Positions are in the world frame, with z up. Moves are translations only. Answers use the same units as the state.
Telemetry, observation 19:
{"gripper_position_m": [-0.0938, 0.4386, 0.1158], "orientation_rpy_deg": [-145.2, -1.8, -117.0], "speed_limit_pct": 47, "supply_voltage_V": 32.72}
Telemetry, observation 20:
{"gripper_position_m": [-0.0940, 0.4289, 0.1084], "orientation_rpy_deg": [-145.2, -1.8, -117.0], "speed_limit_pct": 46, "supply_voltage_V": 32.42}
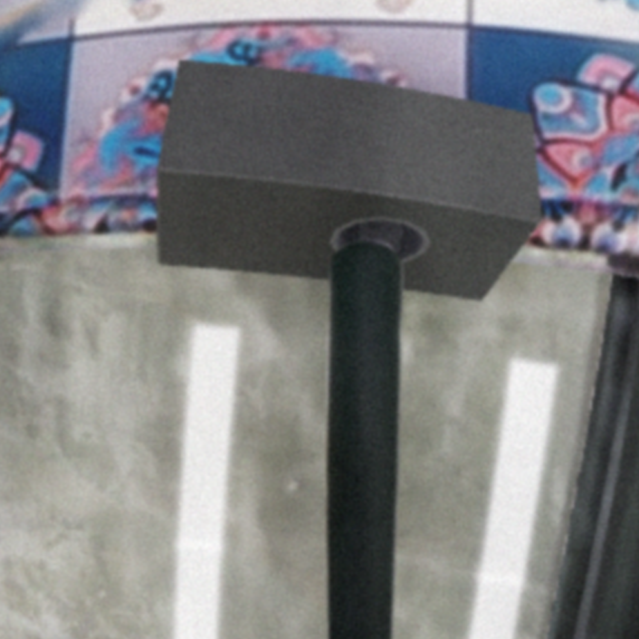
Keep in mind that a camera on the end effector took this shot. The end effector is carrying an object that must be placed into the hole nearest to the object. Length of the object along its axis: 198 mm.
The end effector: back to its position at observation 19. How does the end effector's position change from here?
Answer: [0.0002, 0.0097, 0.0074]
